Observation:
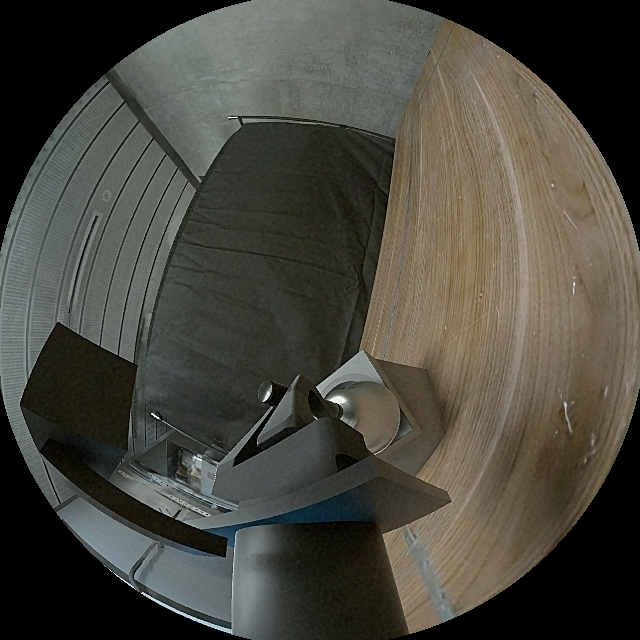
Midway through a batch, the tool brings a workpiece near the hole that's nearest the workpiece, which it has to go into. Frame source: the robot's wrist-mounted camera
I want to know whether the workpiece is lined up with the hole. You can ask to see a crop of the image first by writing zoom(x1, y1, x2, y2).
zoom(160, 200, 480, 520)
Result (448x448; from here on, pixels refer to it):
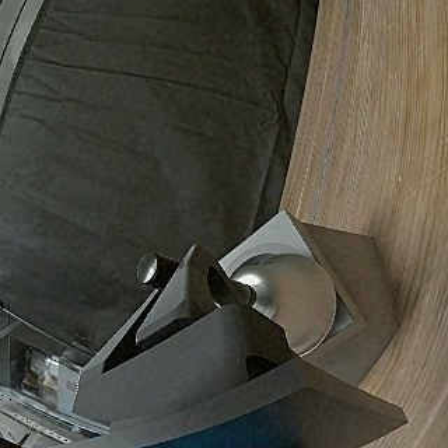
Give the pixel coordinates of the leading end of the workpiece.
[283, 306]
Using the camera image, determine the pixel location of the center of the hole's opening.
[260, 301]
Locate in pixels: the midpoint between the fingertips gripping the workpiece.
[194, 262]
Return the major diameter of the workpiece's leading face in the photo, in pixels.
109 px
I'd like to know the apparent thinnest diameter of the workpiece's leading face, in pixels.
98 px
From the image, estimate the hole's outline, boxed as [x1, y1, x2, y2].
[220, 253, 307, 352]
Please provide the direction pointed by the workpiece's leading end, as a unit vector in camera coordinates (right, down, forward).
[0.57, 0.45, 0.69]
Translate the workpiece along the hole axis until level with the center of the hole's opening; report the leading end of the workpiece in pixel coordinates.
[287, 307]
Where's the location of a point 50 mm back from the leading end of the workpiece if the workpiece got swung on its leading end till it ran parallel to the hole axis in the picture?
[241, 292]
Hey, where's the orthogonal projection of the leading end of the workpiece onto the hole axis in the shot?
[255, 300]
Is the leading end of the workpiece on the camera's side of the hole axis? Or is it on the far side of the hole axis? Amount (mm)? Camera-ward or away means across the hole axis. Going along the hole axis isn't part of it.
camera's side, 24.3 mm
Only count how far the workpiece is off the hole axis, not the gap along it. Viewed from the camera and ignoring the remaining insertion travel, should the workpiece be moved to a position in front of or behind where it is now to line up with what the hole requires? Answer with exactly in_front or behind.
behind
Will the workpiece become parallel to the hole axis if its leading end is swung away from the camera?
no
